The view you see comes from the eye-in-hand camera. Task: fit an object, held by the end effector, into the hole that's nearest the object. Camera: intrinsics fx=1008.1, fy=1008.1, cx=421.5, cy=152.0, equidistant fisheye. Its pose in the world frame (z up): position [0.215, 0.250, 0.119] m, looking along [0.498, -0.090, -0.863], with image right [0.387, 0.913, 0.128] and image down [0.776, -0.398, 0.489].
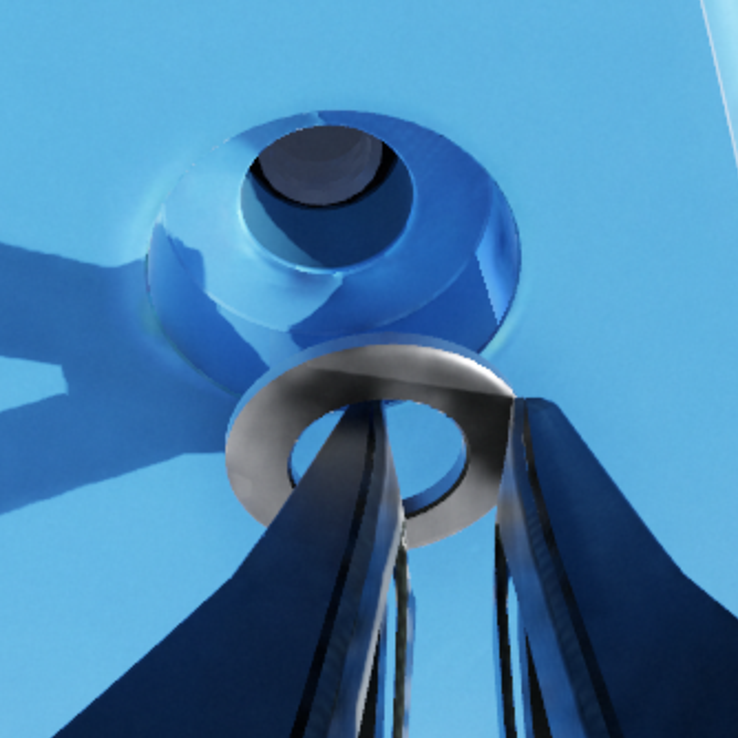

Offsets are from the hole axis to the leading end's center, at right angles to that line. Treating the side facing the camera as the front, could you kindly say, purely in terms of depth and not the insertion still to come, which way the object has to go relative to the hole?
Toward the front
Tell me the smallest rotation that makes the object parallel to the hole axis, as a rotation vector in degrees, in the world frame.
[1, 0, 0]
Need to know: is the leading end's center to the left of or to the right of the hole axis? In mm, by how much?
2.3 mm right
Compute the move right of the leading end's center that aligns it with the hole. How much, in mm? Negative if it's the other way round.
-2.3
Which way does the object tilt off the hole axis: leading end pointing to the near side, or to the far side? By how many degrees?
0.5 deg to the far side
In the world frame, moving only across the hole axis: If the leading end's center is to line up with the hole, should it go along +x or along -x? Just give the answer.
-x
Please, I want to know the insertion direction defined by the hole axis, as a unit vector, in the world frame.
[0.00, 0.00, -1.00]
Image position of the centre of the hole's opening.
(334, 279)
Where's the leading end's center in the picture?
(376, 445)
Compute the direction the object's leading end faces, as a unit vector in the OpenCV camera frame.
[-0.13, -0.48, 0.87]
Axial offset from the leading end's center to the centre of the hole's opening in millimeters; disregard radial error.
16.1 mm
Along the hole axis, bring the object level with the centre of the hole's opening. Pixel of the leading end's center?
(363, 342)
